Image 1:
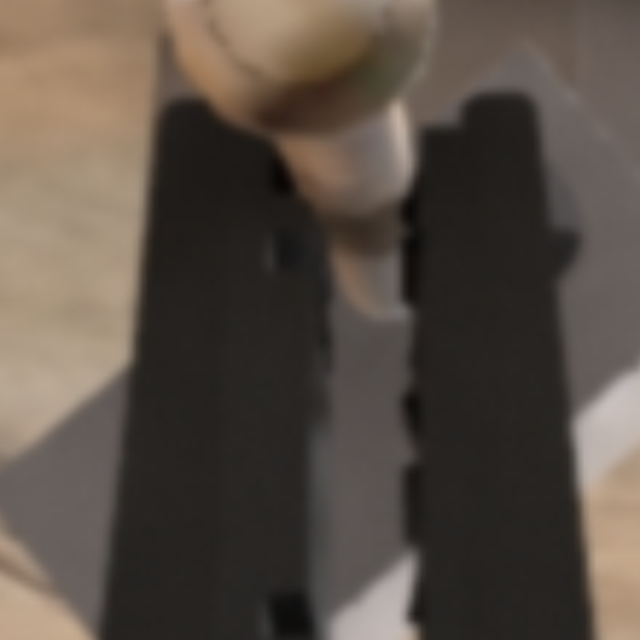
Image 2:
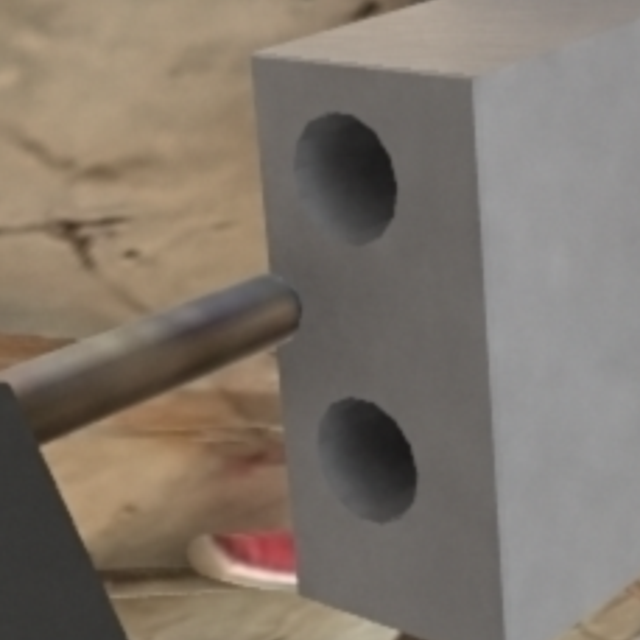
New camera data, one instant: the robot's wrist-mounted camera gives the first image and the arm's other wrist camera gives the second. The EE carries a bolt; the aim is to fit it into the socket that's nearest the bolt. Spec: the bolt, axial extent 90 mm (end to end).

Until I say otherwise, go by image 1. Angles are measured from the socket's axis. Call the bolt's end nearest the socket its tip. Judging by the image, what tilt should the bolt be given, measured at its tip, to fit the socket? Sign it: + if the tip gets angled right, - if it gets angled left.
6°
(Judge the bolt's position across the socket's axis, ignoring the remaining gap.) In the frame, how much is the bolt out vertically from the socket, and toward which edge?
4.7 mm, toward the bottom edge
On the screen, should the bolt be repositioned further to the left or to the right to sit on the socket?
It should be repositioned further to the right.
